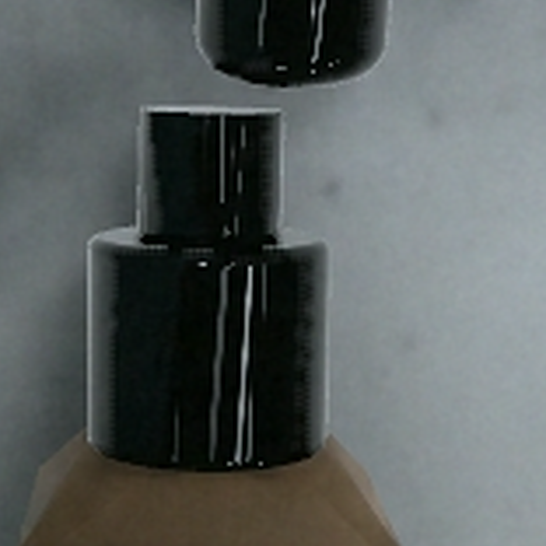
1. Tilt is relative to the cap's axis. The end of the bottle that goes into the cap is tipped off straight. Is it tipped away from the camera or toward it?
away

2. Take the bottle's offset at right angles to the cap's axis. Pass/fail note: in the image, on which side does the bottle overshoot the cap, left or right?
Left

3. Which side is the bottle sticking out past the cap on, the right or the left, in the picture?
left

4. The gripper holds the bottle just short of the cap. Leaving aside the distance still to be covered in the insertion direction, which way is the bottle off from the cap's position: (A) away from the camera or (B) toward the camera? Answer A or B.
B

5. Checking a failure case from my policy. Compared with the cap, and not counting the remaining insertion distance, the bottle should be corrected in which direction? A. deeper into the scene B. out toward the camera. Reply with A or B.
A
